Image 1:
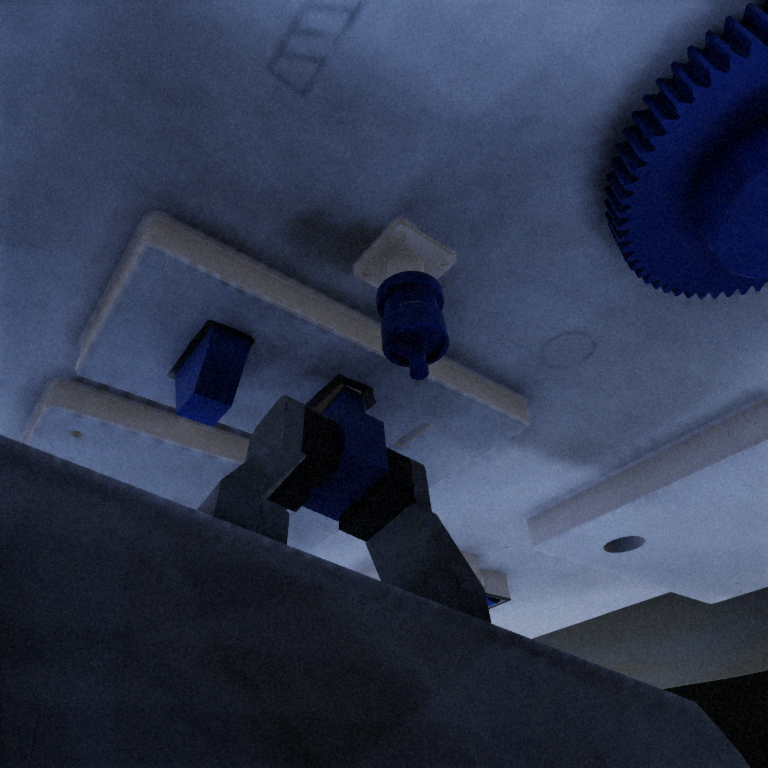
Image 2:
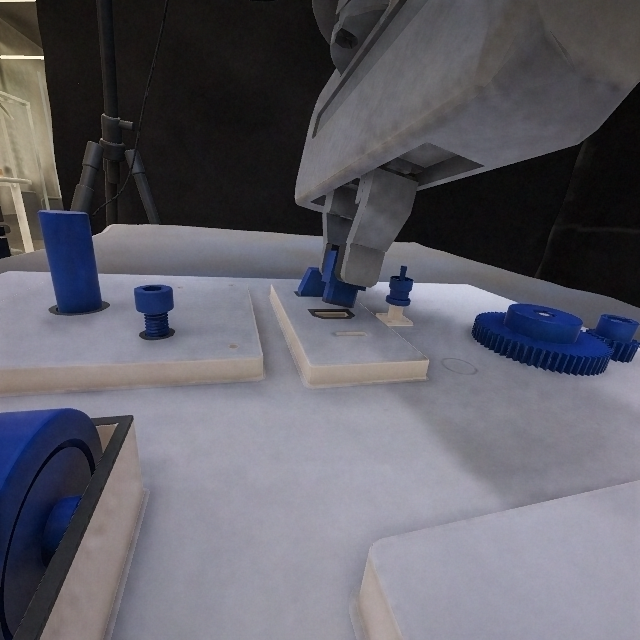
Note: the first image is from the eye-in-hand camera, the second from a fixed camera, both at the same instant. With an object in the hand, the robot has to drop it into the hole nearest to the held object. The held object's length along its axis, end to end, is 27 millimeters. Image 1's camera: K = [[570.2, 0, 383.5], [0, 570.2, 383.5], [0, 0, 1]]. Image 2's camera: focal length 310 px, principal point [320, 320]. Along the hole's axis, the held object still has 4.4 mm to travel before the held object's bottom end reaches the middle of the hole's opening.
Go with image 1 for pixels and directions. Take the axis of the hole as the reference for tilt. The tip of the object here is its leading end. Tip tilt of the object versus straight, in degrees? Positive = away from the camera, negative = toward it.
+13°
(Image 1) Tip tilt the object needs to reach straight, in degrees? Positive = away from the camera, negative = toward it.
-13°
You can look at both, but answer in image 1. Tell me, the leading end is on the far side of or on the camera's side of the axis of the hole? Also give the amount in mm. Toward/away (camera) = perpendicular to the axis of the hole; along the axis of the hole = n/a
Camera's side, 3.5 mm
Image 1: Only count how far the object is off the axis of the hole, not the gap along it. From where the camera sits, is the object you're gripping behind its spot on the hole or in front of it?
In front
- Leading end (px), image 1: [339, 411]
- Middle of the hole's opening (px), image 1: [337, 406]
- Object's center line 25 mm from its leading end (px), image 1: [340, 481]
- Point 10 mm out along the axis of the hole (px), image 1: [338, 436]
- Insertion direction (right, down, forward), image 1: [-0.06, -0.78, 0.63]
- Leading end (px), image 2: [338, 304]
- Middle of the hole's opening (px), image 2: [332, 313]
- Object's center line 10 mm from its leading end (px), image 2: [342, 286]
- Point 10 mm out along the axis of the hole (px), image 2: [334, 295]
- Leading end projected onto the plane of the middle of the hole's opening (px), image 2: [337, 312]
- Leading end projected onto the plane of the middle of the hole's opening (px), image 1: [339, 398]
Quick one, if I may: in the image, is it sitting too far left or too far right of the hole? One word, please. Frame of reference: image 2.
right
